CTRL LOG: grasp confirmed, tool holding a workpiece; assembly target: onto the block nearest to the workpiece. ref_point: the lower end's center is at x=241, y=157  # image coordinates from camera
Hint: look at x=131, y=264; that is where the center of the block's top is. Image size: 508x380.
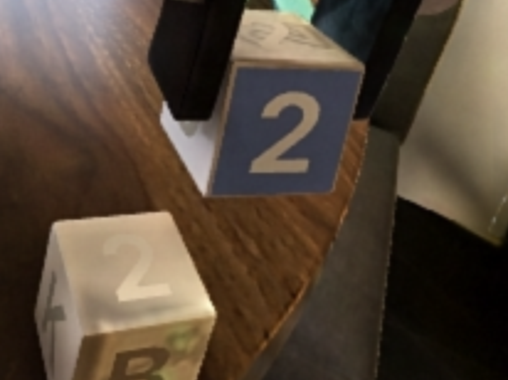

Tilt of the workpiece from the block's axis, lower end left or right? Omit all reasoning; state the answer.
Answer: Right
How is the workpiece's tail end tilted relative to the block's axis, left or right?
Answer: Left
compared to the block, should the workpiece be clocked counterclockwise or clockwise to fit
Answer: counterclockwise
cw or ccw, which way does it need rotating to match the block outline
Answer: ccw
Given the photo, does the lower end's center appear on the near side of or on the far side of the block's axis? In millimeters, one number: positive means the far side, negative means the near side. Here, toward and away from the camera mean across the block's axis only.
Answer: +14.7
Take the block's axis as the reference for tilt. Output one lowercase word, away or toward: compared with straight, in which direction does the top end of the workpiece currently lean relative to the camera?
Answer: away
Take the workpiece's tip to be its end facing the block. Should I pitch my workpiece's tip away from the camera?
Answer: Yes.
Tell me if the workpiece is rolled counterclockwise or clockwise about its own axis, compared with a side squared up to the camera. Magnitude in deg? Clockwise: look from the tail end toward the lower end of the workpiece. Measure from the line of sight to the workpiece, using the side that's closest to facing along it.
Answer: Counterclockwise, 31°
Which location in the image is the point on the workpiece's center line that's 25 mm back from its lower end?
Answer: x=264, y=52
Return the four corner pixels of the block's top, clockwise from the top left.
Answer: x=51, y=219, x=170, y=208, x=219, y=315, x=81, y=336
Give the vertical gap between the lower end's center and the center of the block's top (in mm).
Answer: 24.8 mm
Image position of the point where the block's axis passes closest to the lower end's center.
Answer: x=155, y=174
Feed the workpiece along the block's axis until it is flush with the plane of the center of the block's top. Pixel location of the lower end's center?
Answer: x=214, y=242
